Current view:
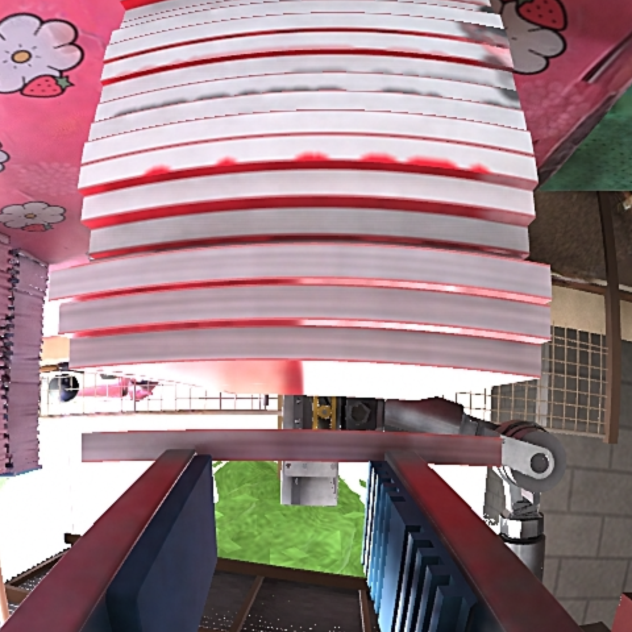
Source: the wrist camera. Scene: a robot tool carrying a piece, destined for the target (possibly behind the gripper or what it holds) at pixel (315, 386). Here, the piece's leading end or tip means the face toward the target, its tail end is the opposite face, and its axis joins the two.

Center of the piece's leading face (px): (289, 435)
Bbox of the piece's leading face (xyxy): [81, 432, 502, 439]
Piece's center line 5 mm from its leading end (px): (289, 451)
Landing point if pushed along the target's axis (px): (290, 387)
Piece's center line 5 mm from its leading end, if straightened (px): (288, 451)
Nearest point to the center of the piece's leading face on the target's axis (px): (313, 437)

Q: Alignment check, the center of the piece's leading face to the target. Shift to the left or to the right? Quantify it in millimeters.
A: 7.5 mm right

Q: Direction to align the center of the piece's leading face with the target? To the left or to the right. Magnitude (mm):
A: 7.5 mm right

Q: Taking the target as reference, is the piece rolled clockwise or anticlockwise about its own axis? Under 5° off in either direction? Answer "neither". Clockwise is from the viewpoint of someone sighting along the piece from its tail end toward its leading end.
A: Clockwise

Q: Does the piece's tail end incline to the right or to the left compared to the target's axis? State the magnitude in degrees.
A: 1° right

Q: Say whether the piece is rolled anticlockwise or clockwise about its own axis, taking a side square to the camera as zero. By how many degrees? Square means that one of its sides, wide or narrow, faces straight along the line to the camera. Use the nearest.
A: 1° clockwise

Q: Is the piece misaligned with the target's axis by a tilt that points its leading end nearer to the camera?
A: No

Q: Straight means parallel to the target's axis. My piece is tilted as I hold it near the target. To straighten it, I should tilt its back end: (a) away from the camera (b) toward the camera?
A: a

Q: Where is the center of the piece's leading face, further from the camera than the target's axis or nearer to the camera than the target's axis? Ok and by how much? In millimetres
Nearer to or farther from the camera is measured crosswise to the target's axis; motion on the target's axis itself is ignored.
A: Can't tell exactly from this view: probably between 6.0 mm further and 31.0 mm further. I'd look again from closer, or from another side.
